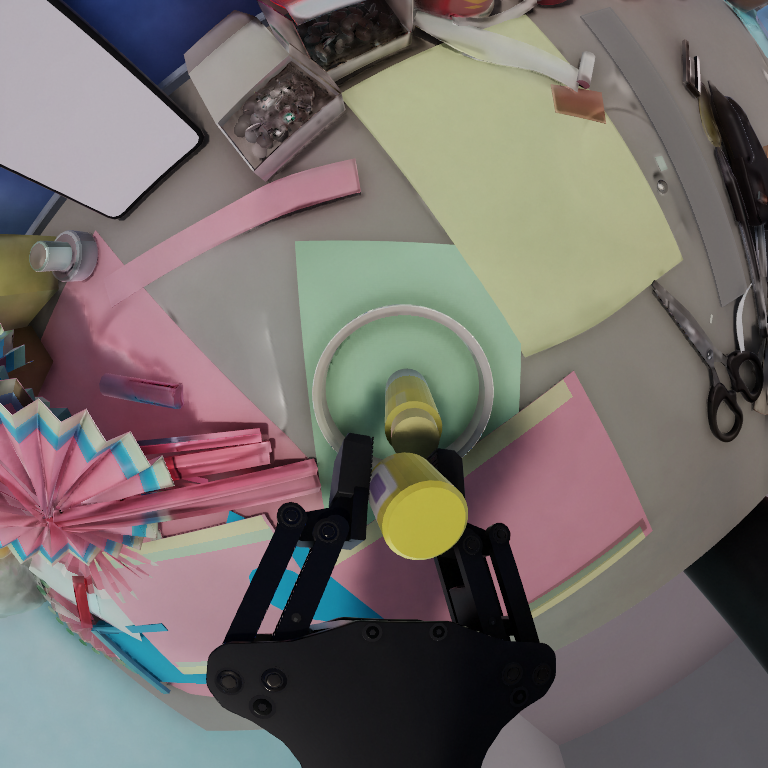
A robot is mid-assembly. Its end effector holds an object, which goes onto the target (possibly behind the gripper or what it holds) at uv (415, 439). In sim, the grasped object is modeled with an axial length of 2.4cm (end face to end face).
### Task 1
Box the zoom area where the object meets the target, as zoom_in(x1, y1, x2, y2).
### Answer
zoom_in(270, 360, 500, 590)
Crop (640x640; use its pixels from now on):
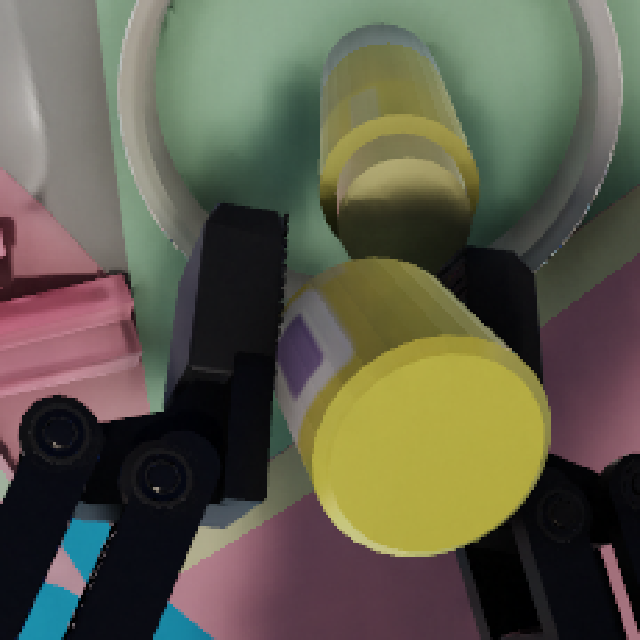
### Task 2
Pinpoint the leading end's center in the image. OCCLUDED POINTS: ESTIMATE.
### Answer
[368, 353]
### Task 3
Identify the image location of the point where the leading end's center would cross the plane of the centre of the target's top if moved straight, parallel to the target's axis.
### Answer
[361, 262]
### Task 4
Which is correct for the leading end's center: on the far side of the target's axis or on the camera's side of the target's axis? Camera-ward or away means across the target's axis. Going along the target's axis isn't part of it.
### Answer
far side
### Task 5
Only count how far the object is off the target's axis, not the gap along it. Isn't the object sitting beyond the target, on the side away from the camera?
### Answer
Yes
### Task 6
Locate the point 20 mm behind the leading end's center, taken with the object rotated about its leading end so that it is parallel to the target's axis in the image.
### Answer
[375, 469]
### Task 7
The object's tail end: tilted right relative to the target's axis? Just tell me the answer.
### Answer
yes
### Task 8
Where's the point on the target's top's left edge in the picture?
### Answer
[336, 229]
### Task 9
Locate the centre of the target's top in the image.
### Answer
[404, 221]
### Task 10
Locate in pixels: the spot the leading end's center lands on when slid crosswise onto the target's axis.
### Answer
[419, 307]
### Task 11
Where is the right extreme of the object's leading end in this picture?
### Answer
[464, 333]
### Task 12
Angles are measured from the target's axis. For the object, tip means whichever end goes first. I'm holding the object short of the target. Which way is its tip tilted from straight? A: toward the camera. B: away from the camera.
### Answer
B
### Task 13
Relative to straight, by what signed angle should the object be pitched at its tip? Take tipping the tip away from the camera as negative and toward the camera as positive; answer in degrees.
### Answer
+7°
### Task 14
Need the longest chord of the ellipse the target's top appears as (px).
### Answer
136 px
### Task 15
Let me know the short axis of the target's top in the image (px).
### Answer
123 px
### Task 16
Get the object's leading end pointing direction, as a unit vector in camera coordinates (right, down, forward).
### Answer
[-0.20, -0.10, 0.97]
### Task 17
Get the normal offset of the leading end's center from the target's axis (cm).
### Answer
0.74 cm
